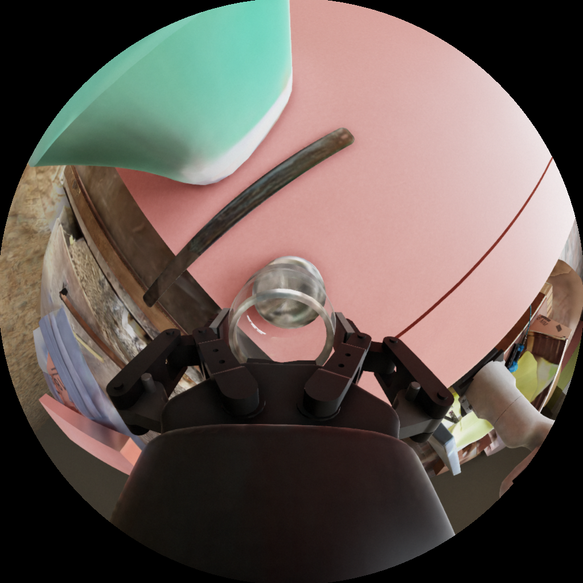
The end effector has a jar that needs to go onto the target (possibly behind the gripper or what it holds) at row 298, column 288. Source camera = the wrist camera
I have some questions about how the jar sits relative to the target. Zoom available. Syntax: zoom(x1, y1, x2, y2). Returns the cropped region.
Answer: zoom(210, 250, 320, 360)
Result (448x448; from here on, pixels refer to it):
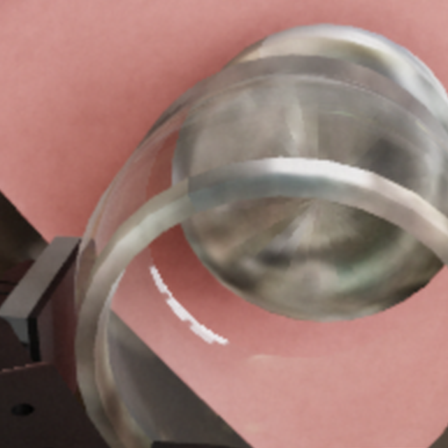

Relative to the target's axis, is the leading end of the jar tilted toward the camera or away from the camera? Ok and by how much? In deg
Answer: 1° away

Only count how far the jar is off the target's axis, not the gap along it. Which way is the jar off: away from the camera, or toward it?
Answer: away

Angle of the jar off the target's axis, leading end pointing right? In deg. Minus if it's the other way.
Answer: -4

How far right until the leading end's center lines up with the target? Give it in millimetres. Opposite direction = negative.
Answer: +3
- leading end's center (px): (298, 223)
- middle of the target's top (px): (318, 196)
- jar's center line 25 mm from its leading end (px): (295, 272)
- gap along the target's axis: 6 mm
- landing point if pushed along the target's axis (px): (300, 213)
